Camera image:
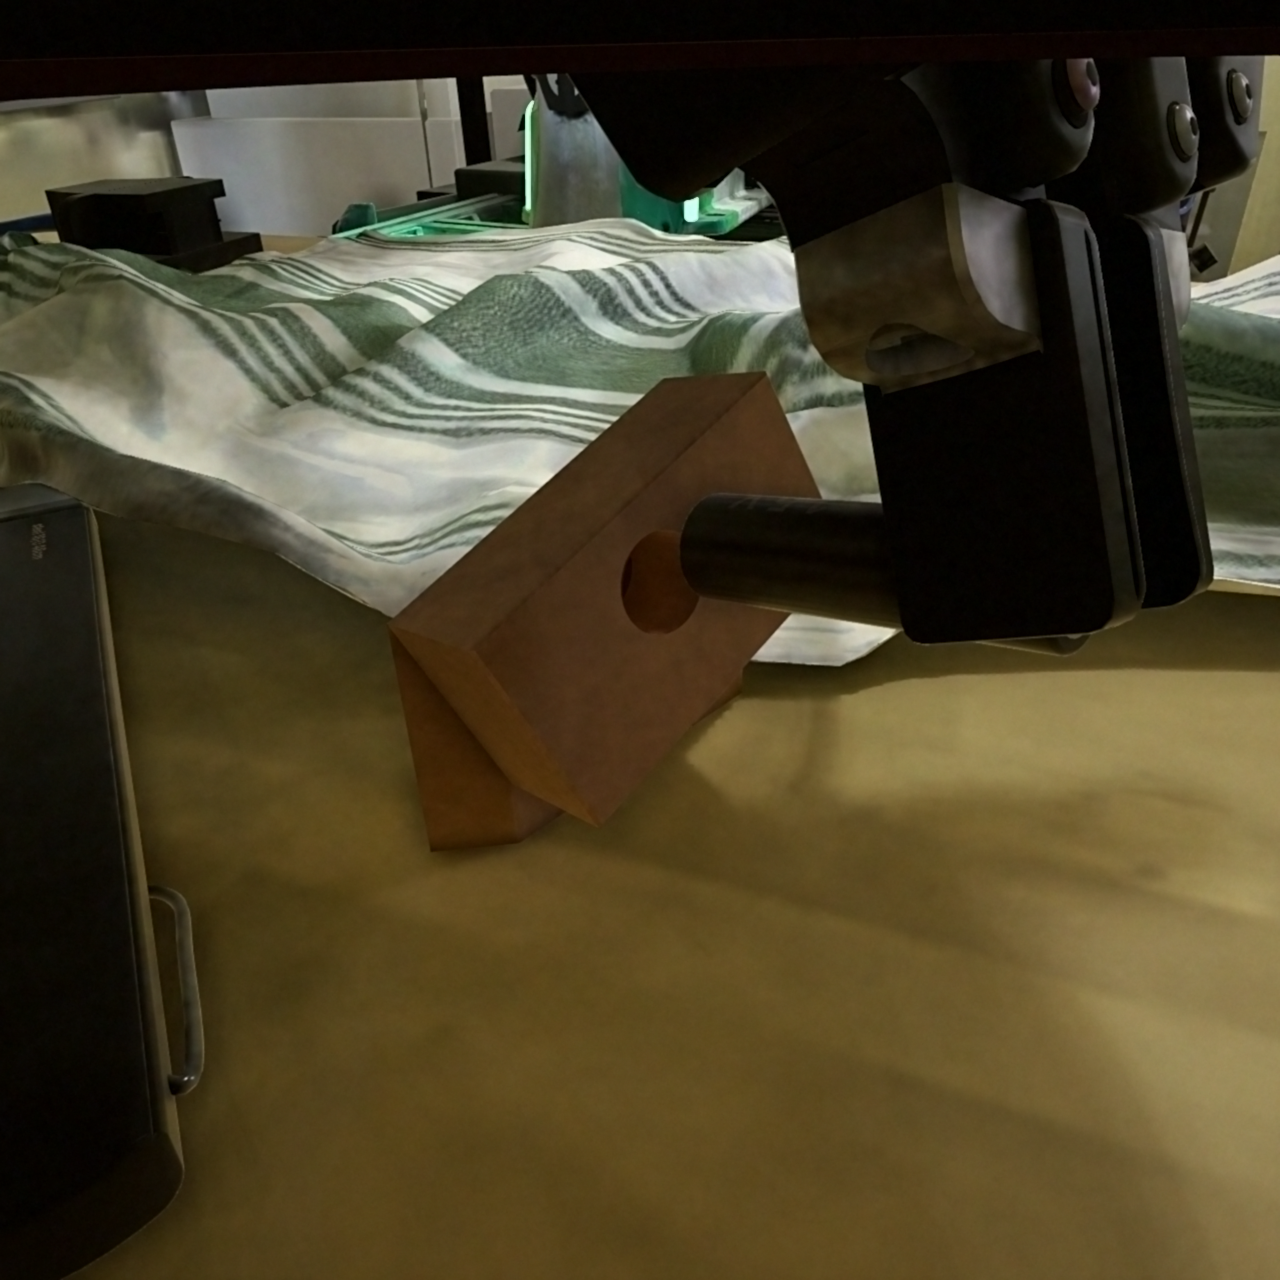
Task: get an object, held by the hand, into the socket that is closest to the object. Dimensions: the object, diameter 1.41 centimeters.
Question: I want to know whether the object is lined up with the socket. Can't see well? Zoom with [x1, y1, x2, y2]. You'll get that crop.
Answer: [570, 260, 1010, 700]
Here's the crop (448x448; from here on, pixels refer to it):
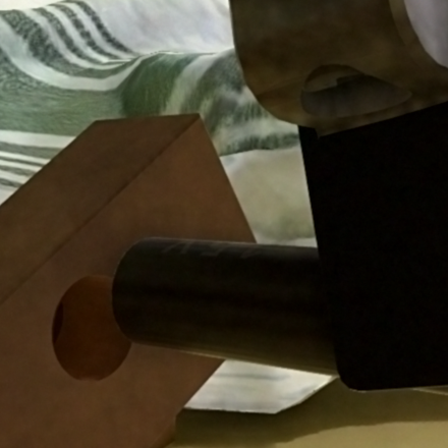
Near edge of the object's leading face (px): x=103, y=284

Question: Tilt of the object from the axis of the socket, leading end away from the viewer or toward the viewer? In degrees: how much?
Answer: Toward, 6°

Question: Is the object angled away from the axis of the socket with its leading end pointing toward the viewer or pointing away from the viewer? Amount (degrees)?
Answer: Toward, 6°

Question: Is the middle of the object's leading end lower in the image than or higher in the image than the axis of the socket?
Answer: Higher
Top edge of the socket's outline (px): x=102, y=274

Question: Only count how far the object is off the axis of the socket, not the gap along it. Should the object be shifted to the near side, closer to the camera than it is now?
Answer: No

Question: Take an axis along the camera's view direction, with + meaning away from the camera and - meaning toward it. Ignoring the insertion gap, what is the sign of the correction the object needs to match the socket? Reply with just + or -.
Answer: +
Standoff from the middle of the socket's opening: 10.0 mm
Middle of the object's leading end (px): x=138, y=290

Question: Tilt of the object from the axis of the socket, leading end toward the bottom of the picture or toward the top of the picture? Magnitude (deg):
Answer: Down, 1°

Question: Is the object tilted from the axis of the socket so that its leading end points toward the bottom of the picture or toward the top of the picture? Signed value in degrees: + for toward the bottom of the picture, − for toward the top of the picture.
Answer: 1
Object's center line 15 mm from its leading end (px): x=229, y=300
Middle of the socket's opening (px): x=94, y=328
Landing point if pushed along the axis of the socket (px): x=90, y=284
